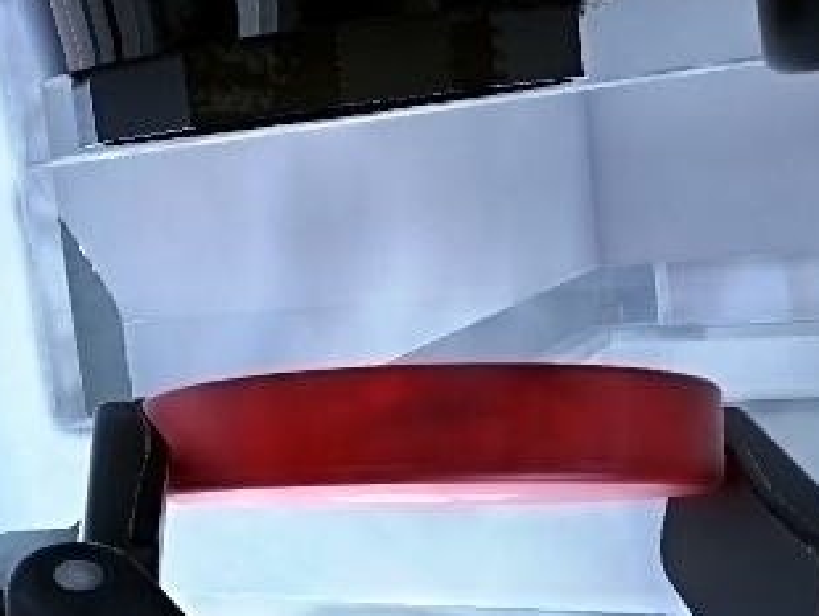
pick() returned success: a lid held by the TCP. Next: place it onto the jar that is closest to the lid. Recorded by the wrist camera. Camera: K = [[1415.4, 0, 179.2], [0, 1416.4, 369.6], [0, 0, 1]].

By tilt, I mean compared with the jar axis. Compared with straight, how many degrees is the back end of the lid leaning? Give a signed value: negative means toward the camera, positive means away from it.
-17°

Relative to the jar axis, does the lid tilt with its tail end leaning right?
No
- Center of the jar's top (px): (331, 114)
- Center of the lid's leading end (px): (421, 400)
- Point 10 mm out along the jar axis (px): (341, 202)
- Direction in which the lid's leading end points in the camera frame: [-0.01, -0.99, 0.13]
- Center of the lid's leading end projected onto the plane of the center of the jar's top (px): (388, 105)
